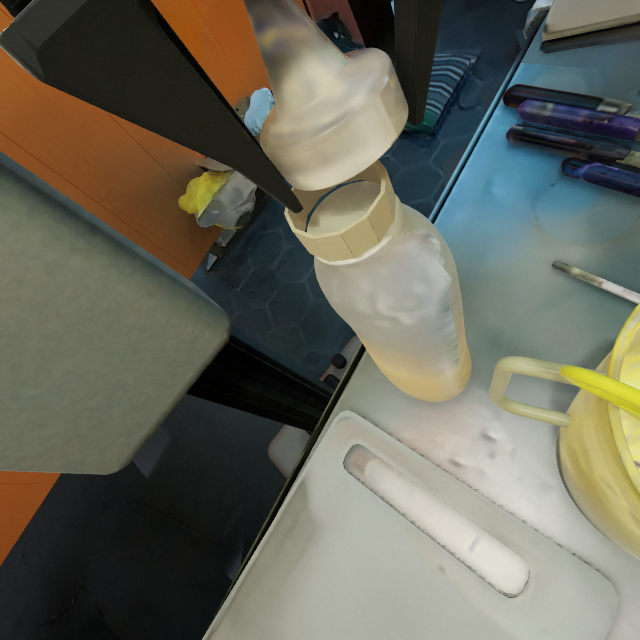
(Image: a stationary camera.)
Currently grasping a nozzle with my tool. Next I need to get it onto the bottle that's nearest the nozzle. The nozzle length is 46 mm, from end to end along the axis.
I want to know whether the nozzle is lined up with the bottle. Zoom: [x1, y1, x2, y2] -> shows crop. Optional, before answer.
[190, 0, 520, 330]
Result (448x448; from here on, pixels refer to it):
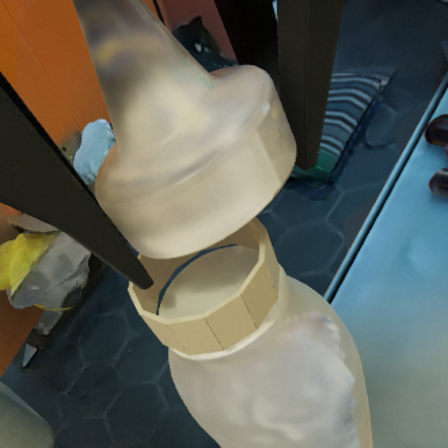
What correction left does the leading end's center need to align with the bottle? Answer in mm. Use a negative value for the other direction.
10
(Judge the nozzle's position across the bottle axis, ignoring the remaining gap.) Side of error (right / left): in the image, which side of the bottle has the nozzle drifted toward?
Right
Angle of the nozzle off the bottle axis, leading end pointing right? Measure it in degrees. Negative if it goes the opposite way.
1
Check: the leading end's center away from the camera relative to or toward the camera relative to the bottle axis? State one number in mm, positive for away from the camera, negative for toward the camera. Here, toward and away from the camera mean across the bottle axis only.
4
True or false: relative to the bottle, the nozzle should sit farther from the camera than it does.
False
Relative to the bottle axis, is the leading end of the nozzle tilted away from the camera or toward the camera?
Toward
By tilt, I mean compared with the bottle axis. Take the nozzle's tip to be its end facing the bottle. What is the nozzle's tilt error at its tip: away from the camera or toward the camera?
The tip is off by 10° toward the camera.
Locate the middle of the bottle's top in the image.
(193, 261)
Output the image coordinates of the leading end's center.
(209, 196)
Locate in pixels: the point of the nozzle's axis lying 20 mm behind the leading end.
(170, 112)
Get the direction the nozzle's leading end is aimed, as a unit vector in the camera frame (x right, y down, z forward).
[0.47, 0.52, 0.71]
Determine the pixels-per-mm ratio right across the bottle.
3.9
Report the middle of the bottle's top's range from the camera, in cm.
13.1 cm
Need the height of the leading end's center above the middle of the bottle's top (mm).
11
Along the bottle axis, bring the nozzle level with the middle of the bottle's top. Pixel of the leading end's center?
(224, 230)
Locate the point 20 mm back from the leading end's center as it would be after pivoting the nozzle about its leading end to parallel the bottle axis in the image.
(175, 117)
